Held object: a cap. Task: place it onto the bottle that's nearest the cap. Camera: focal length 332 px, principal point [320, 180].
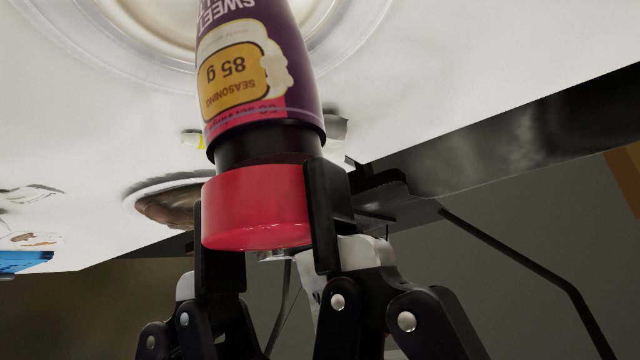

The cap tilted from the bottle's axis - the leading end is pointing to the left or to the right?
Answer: Right
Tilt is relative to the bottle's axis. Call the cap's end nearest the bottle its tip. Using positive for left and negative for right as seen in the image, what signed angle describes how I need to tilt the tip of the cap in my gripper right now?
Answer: 5°
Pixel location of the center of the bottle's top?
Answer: [273, 175]
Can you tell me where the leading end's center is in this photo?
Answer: [269, 188]
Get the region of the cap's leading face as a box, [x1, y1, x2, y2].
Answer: [201, 163, 332, 205]
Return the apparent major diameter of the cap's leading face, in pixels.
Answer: 132 px
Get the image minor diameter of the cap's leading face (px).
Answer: 41 px
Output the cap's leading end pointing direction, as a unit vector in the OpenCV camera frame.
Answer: [-0.12, -0.94, 0.32]
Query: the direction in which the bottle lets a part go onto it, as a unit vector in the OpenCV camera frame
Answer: [-0.20, -0.93, 0.30]
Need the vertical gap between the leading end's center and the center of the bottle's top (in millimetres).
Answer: 4.7 mm
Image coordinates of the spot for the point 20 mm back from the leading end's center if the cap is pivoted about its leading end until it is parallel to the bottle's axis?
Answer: [277, 239]
